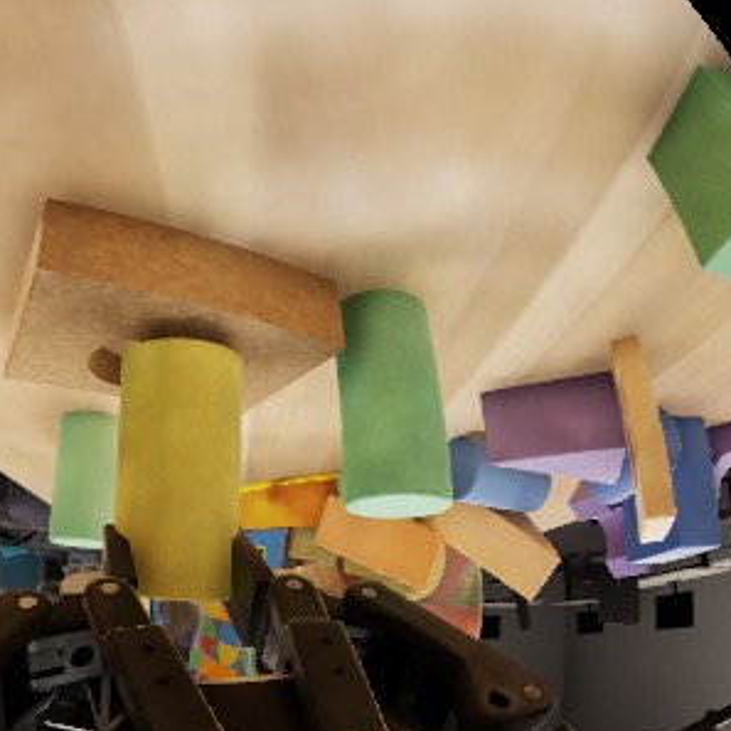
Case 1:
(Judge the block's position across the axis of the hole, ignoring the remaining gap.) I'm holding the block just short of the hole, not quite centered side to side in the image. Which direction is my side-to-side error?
Rightward.

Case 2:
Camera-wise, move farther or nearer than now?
Farther

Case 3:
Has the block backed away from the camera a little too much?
No

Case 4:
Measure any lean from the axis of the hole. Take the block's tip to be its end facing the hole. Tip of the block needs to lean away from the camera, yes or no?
Yes

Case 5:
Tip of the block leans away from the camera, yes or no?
No

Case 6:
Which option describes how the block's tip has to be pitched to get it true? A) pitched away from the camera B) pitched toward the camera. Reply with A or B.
A
